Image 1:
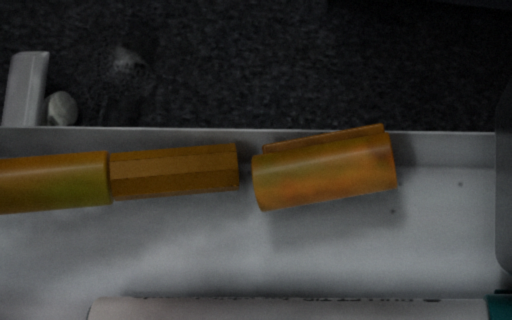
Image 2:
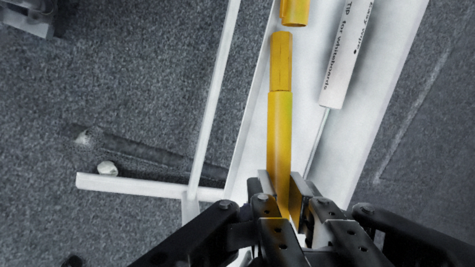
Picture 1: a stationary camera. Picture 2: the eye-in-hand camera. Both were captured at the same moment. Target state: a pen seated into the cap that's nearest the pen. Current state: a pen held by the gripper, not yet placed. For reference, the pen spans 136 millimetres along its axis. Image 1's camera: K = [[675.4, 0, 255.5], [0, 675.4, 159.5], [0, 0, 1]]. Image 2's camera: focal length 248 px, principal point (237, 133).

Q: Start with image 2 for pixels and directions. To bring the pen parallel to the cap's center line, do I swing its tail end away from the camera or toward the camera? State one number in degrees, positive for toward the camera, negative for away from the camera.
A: -14.5
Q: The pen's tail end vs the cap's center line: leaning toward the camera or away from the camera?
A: Toward
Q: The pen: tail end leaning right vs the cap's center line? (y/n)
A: Yes
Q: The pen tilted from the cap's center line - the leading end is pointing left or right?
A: Left
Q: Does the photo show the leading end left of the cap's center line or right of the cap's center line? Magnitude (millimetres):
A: Left, 7 mm
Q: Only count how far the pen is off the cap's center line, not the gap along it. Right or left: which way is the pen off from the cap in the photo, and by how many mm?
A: Left, 7 mm
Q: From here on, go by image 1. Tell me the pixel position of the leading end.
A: (236, 166)
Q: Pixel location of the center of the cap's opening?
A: (257, 184)
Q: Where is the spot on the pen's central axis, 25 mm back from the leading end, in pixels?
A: (150, 174)
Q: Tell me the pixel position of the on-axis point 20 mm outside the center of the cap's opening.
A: (190, 195)
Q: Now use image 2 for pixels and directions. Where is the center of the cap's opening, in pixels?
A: (294, 25)
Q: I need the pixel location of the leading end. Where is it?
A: (281, 35)
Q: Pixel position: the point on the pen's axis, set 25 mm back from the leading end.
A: (280, 74)
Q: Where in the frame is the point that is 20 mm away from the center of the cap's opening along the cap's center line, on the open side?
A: (290, 58)
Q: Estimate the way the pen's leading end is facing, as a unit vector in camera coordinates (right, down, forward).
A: [0.02, -1.00, -0.02]
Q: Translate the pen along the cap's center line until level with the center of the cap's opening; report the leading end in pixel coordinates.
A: (282, 24)
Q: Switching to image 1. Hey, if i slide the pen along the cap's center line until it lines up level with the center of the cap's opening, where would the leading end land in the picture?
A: (256, 163)
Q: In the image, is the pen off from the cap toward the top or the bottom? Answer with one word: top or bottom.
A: top
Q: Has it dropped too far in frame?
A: No
